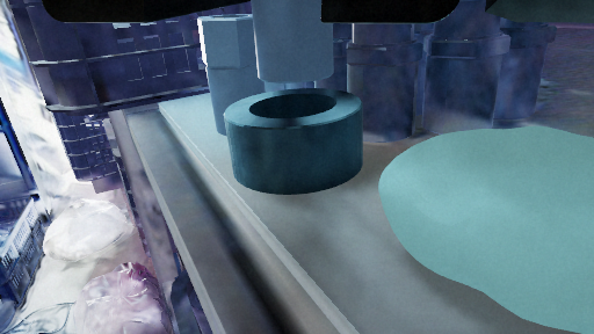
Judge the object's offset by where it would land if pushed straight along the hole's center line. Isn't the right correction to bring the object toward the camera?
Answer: Yes

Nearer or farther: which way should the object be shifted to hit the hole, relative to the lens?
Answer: Nearer

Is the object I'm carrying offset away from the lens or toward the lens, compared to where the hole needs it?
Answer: It's offset away from the lens.

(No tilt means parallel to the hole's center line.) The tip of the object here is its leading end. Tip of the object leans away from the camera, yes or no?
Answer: No

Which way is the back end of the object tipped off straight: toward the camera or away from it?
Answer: The back end is tipped away from the camera.

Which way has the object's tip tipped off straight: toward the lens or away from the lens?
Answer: Toward the lens, by 2°.

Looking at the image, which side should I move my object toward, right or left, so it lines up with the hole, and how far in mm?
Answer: Left, 2.2 mm

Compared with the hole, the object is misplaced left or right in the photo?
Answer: Right

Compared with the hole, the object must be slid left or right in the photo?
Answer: Left
